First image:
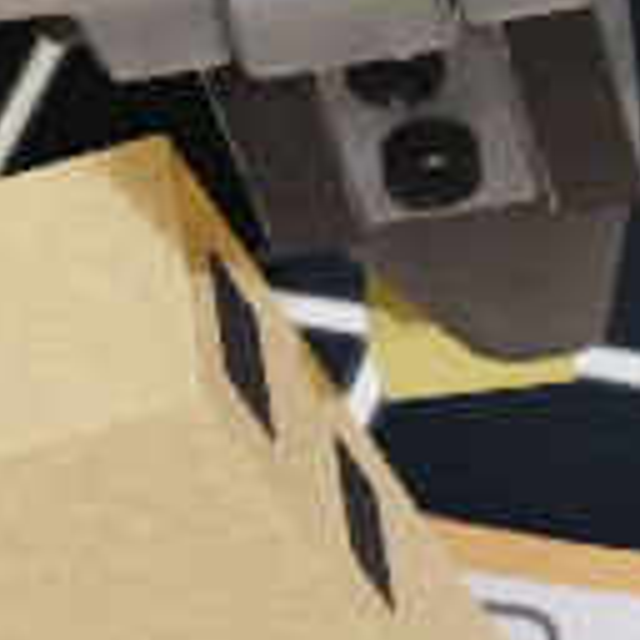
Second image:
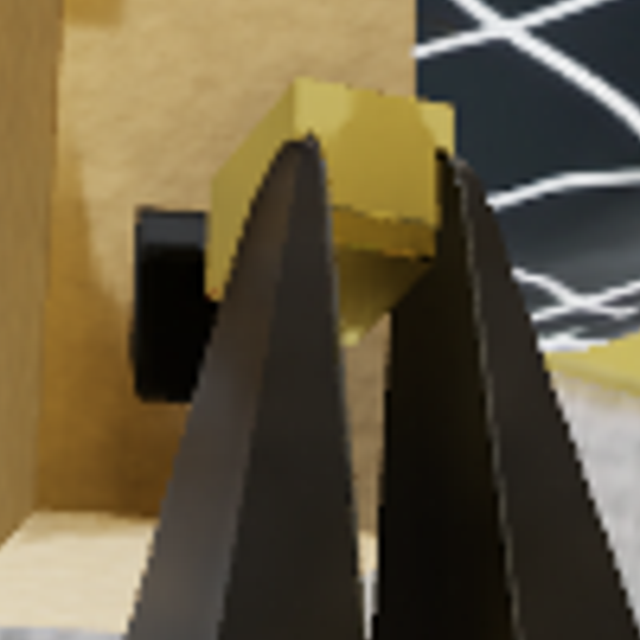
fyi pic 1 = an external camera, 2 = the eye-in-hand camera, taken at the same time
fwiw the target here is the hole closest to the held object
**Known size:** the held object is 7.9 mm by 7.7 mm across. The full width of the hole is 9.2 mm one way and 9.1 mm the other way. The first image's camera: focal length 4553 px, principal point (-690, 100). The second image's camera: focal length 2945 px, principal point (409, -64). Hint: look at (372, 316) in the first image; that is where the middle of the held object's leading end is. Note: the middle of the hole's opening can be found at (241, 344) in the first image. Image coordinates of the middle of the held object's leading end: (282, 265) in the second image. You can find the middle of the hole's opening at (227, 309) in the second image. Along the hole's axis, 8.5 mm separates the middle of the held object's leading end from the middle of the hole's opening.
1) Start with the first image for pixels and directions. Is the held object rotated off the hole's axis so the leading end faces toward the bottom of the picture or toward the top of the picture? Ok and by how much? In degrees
up, 8.2°
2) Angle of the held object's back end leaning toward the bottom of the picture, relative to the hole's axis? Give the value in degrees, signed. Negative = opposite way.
8.2
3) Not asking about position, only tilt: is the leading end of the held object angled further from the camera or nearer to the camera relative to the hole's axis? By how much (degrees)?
nearer, 2.7°
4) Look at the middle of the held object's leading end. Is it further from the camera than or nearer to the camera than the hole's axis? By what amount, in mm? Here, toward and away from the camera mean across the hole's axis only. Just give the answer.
0 mm
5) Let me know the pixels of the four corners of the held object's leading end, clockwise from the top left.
(358, 230), (381, 296), (386, 401), (362, 336)
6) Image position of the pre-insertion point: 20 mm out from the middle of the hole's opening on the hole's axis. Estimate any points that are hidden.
(553, 261)
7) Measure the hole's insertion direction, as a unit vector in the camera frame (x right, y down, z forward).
[-0.88, 0.27, 0.38]
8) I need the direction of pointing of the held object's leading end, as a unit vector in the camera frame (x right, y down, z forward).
[-0.93, 0.13, 0.35]
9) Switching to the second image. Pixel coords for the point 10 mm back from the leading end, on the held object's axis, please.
(361, 181)
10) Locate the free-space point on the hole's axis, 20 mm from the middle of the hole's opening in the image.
(340, 188)
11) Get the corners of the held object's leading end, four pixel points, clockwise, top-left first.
(210, 178), (356, 205), (356, 352), (205, 328)
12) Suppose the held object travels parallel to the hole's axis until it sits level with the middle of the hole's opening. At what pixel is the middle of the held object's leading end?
(237, 313)
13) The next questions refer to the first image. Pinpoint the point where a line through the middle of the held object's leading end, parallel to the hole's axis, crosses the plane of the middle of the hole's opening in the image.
(242, 350)
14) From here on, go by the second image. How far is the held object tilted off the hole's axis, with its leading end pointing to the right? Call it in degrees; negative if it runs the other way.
-5.6
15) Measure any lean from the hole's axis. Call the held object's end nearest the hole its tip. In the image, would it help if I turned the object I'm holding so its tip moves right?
Yes
